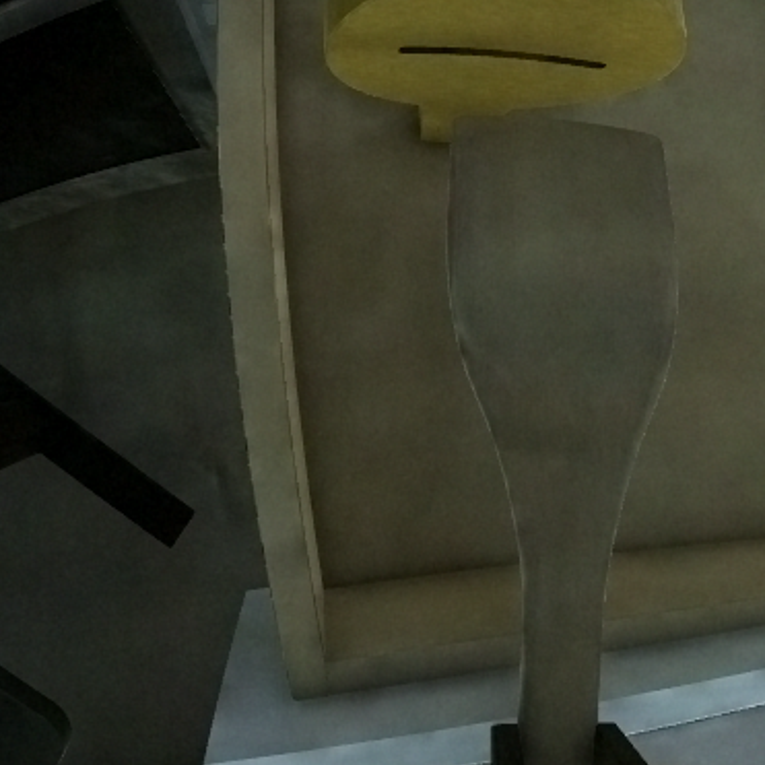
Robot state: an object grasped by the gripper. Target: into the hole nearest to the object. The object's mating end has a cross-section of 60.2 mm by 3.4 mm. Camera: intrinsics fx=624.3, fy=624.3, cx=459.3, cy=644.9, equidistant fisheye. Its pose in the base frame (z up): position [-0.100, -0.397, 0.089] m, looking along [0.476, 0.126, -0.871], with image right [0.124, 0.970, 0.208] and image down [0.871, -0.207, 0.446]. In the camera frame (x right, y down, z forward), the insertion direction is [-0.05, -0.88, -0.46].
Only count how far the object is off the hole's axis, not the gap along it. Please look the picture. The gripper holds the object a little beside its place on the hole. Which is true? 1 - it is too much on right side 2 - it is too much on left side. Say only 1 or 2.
1

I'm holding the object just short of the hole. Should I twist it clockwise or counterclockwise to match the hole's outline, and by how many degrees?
Clockwise, 9.6 degrees.

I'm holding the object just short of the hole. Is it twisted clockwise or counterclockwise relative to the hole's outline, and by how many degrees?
Counterclockwise, 9.6 degrees.

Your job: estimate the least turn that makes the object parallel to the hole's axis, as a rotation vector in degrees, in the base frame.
[1, 14, 6]

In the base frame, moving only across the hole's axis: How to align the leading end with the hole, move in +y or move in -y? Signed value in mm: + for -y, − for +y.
11.8

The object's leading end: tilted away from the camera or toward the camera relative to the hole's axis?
away

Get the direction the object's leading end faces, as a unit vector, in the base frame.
[-0.95, 0.18, -0.24]

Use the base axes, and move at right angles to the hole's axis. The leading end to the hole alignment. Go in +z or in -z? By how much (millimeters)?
-z, 7.3 mm

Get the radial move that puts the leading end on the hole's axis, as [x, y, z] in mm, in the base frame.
[-0.9, -11.8, -7.3]

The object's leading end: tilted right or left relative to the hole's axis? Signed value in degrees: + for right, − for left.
1.2
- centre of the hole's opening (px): (506, 54)
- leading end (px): (559, 120)
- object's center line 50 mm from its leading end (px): (565, 270)
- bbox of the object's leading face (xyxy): [461, 110, 654, 136]
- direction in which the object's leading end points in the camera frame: [0.01, -0.98, -0.22]
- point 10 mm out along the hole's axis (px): (508, 81)
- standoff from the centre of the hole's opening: 24.8 mm
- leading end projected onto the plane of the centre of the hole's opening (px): (553, 49)
